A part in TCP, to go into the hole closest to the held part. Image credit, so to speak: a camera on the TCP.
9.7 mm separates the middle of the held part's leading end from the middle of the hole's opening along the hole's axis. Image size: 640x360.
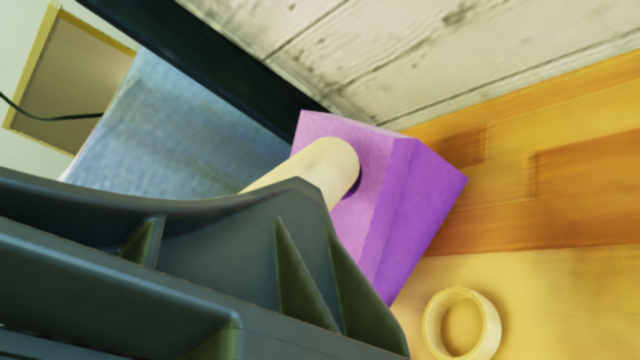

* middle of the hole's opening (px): (335, 172)
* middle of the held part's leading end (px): (332, 164)
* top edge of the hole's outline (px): (331, 144)
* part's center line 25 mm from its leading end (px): (314, 180)
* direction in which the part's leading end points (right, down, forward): [0.35, -0.32, 0.88]
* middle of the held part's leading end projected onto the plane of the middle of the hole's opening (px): (340, 163)

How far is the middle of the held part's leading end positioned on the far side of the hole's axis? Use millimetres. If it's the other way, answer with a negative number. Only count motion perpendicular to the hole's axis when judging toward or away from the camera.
-3

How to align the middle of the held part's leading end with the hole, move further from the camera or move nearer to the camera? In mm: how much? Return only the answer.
further, 3 mm

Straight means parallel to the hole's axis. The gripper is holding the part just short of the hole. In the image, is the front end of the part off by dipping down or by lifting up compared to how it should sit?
up

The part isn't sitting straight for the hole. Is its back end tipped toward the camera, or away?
Toward
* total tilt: 15°
